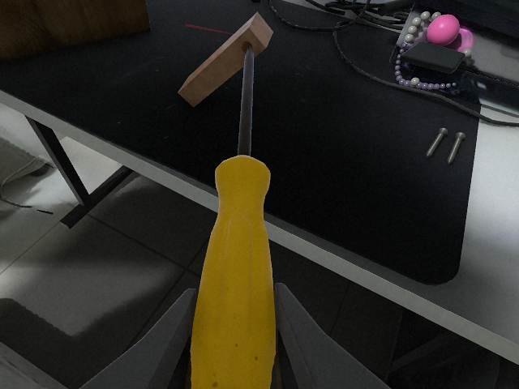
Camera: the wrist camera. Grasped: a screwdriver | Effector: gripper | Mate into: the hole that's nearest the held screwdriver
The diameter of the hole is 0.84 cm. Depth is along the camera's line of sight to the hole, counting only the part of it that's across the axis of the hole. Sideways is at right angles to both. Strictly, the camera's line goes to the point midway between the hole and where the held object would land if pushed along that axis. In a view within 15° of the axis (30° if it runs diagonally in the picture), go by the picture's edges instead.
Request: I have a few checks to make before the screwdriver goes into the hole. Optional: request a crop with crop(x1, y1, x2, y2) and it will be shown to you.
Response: crop(200, 10, 300, 110)
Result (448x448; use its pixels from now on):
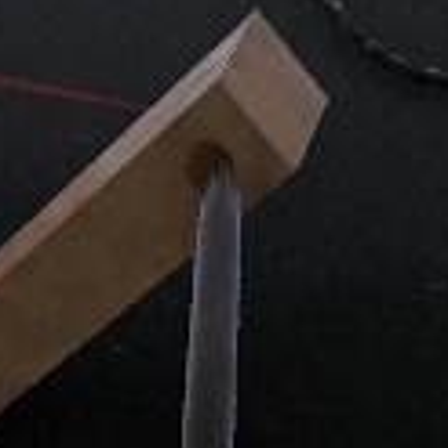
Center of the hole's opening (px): (209, 167)
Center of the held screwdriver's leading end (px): (222, 166)
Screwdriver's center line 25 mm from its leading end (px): (217, 257)
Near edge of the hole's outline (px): (221, 144)
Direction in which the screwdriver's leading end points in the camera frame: [0.01, -0.79, 0.61]
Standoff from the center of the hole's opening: 2 mm
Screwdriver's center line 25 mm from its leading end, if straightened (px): (179, 251)
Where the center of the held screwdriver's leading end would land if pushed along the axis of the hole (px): (226, 158)
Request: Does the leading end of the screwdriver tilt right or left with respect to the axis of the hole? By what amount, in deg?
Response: 11 degrees left
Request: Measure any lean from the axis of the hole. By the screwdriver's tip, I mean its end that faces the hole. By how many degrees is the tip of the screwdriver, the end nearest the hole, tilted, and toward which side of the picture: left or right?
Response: 11° to the left
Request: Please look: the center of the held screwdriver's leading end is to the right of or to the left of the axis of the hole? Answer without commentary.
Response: Right
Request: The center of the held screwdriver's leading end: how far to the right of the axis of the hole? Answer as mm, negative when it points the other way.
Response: 2
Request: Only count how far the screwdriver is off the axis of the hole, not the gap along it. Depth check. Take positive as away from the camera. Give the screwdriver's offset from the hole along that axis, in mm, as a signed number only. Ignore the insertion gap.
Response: -3
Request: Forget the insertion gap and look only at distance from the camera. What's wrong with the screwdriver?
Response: Too close to the camera.
